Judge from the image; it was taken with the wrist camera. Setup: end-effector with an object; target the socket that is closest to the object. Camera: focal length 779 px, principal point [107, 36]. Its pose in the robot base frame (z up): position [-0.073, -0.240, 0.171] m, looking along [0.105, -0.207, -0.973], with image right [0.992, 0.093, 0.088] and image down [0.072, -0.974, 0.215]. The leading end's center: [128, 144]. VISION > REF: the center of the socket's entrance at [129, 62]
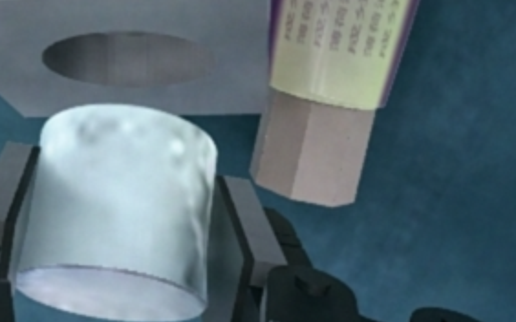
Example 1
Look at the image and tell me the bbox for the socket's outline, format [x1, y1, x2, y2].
[41, 31, 217, 87]

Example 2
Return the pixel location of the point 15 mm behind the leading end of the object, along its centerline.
[119, 217]

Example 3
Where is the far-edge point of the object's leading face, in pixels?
[126, 178]

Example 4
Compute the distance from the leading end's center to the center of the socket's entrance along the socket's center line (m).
0.0171

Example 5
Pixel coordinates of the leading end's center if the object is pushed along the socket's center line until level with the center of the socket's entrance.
[130, 61]

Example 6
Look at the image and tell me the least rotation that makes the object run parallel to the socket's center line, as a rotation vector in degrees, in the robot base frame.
[12, 4, 6]

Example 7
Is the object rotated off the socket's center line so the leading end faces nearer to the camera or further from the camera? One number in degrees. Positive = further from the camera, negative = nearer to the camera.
13

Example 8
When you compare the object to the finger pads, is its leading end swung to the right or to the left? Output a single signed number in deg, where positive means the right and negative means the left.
0

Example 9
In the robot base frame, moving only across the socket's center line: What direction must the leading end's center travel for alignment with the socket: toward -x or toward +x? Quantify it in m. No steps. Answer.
0.0002 m -x

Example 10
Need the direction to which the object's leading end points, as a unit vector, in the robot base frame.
[0.12, 0.71, -0.69]

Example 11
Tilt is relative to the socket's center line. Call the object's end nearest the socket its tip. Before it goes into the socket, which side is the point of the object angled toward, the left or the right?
It's angled toward the right.

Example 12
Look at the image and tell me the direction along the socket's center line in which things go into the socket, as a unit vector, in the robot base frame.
[0.00, 0.85, -0.53]
